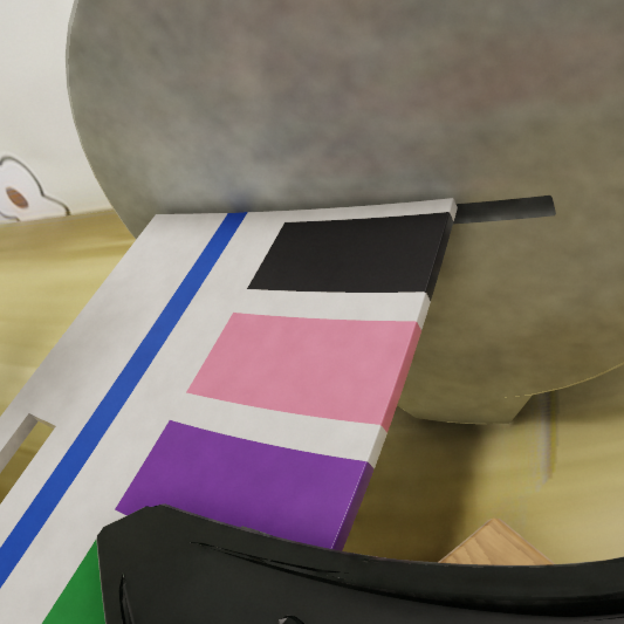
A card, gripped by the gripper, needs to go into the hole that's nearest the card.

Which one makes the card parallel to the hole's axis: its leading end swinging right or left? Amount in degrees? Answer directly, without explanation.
1 deg right
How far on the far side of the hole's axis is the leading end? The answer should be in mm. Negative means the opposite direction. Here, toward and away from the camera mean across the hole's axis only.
9.3
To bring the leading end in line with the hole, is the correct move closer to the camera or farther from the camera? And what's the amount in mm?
9.3 mm closer
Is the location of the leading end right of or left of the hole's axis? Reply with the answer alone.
left
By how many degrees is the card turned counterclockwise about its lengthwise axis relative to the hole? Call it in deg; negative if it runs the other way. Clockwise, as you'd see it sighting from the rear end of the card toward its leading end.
1
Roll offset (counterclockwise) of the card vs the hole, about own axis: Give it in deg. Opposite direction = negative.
1
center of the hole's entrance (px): (358, 219)
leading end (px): (283, 214)
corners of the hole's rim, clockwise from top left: (205, 213), (551, 194), (556, 215), (215, 229)
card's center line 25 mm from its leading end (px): (233, 300)
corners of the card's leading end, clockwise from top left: (156, 213), (452, 197), (456, 208), (162, 221)
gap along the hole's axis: 1.0 mm
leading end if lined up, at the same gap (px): (356, 222)
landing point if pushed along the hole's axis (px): (285, 211)
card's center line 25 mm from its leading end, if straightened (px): (232, 299)
